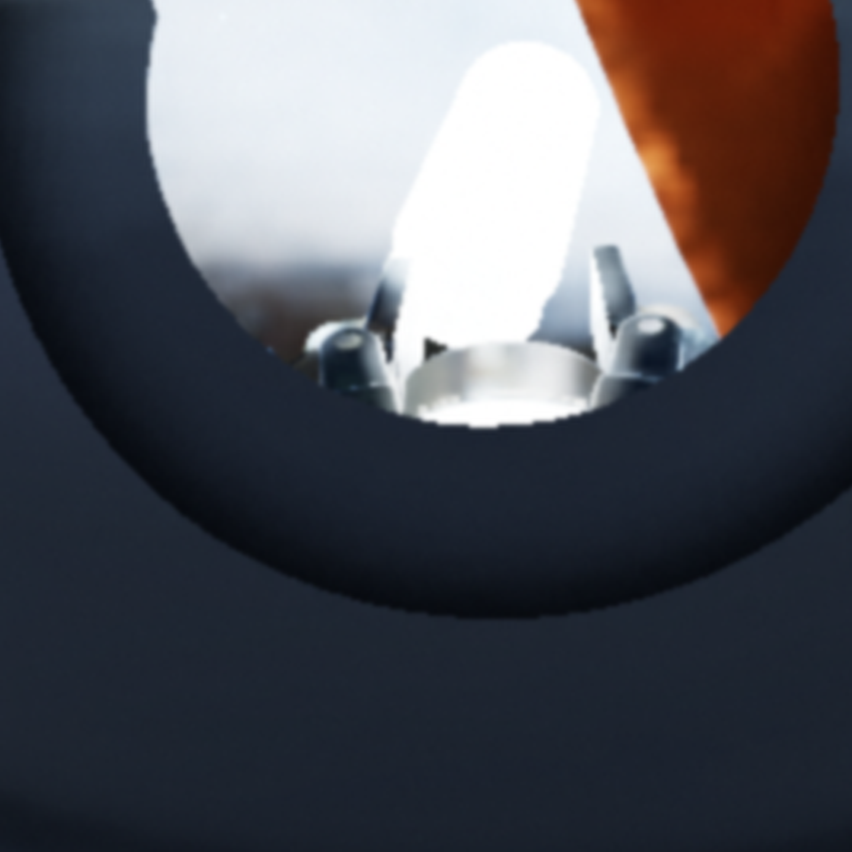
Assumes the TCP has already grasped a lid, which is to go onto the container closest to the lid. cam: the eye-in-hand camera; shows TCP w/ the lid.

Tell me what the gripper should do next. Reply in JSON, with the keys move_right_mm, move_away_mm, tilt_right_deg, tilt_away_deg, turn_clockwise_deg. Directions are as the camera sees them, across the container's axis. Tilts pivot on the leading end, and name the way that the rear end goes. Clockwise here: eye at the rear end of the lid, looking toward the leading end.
{"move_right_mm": -16.4, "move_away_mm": 5.6, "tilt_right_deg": -15, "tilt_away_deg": -2, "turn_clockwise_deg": 0}
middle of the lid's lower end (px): (506,396)
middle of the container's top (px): (460,300)
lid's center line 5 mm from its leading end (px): (506,417)
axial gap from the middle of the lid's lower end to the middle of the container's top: 25.7 mm
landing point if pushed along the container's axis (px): (532,307)
